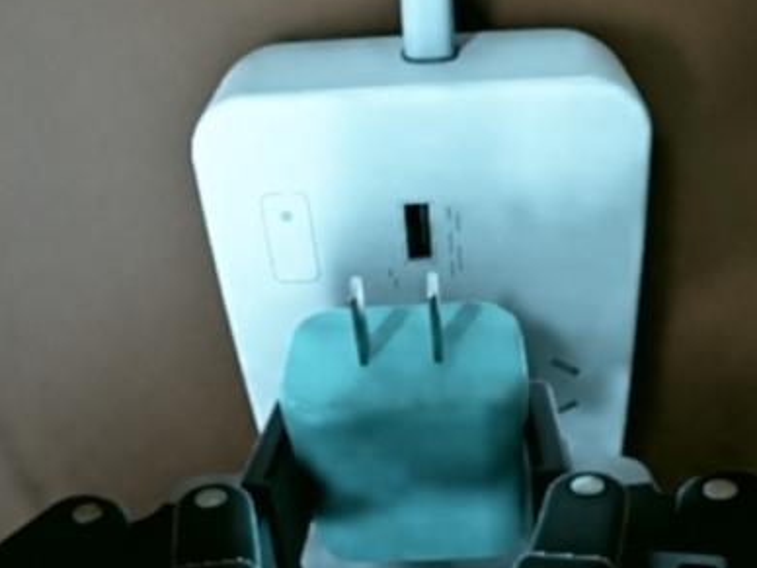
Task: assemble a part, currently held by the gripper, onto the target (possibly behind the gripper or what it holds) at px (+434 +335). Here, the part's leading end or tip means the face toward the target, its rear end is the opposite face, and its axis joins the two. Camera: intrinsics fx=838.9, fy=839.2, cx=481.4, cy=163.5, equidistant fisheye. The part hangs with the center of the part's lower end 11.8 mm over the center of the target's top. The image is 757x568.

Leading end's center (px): (413, 384)
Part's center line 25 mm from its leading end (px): (412, 478)
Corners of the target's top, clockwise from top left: (180, 107), (656, 80), (619, 487), (280, 505)
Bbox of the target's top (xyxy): [180, 80, 656, 505]
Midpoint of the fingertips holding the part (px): (416, 430)
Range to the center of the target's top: 17.8 cm
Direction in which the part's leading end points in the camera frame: [-0.05, -0.47, 0.88]
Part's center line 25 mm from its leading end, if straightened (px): (412, 477)
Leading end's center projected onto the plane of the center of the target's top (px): (414, 347)

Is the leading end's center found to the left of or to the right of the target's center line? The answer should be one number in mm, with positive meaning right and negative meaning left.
-4.4

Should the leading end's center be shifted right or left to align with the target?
Right

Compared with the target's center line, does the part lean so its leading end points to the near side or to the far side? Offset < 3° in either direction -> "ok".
ok

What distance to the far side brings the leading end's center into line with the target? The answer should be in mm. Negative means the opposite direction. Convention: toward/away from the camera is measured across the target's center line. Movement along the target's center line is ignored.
-3.3

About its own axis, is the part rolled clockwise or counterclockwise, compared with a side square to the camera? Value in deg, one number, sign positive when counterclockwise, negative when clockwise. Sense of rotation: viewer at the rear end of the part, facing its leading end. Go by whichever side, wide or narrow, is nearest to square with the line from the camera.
6
